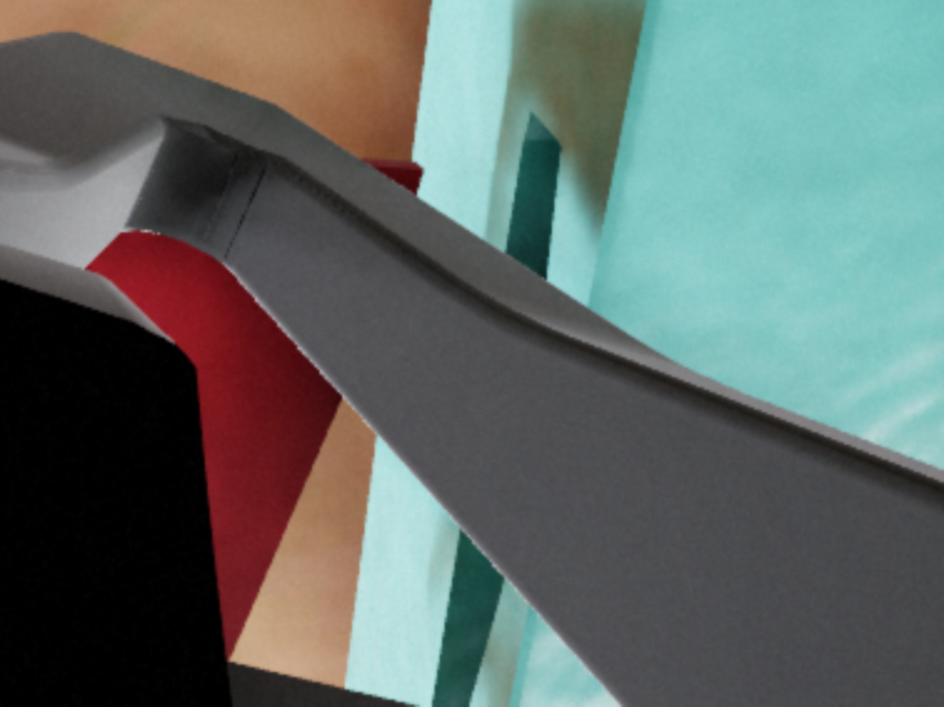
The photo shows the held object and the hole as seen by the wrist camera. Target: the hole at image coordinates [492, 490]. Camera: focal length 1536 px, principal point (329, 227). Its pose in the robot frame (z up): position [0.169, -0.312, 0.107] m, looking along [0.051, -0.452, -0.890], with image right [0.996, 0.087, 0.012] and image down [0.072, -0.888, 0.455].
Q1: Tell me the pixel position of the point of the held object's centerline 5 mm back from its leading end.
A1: (245, 446)
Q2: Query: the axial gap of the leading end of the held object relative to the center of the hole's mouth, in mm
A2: 9 mm
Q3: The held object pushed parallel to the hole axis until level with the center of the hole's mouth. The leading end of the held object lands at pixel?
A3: (456, 448)
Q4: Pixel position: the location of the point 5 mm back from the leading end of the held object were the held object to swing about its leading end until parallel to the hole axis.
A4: (240, 461)
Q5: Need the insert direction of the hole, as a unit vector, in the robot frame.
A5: [0.98, 0.00, -0.20]
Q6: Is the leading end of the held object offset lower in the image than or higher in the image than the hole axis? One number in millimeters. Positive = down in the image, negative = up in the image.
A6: -3
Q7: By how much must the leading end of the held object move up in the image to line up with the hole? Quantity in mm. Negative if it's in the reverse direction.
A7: -3
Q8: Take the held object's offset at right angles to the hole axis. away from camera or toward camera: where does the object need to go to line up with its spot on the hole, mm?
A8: toward camera, 7 mm
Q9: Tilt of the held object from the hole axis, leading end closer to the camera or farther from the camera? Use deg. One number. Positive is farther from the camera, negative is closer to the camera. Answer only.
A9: 12.9
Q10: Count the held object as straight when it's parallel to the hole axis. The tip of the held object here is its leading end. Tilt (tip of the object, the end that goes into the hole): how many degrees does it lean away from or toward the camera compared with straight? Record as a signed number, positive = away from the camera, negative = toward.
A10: 12.9°
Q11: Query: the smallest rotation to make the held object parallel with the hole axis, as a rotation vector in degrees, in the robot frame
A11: [3, -4, 15]
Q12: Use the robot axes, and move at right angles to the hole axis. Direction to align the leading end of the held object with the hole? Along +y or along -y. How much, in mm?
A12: +y, 2 mm
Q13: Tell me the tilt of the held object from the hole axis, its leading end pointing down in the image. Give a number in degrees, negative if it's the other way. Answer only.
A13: 10.0
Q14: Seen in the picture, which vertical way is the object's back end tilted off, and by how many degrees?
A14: Up, 10.0°
